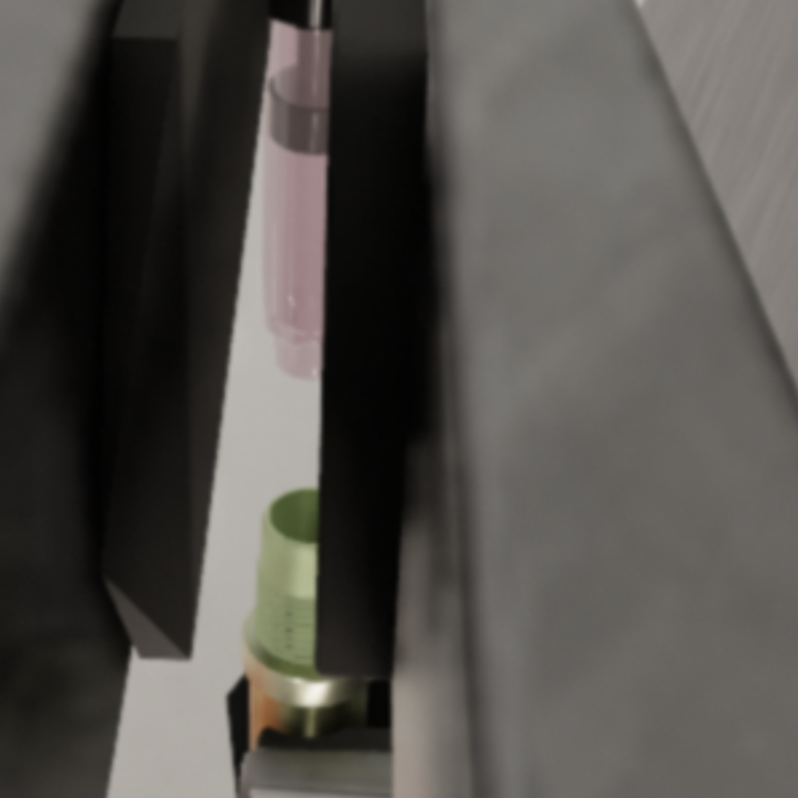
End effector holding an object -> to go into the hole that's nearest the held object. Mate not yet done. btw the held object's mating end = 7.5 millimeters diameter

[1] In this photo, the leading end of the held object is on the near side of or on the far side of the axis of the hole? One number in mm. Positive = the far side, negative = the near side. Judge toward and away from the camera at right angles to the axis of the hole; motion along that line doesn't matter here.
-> -6.0
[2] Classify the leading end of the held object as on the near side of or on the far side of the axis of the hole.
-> Near side
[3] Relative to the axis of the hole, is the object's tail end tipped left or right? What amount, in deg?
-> 0°
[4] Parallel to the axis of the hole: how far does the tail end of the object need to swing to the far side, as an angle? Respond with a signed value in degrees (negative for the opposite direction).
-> 13
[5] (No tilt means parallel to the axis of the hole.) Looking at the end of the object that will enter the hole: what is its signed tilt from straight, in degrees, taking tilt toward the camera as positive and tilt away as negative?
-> -13°
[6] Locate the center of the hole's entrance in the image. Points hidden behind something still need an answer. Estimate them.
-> [313, 515]
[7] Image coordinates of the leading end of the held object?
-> [310, 353]
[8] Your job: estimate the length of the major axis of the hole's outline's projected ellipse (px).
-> 89
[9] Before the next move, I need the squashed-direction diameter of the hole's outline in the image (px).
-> 54
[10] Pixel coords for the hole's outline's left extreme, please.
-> [268, 514]
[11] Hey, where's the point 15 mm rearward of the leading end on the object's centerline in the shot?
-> [313, 184]
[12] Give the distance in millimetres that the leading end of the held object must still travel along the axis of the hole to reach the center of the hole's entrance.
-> 17.3 mm
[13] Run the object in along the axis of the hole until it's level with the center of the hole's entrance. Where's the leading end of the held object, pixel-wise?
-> [304, 563]
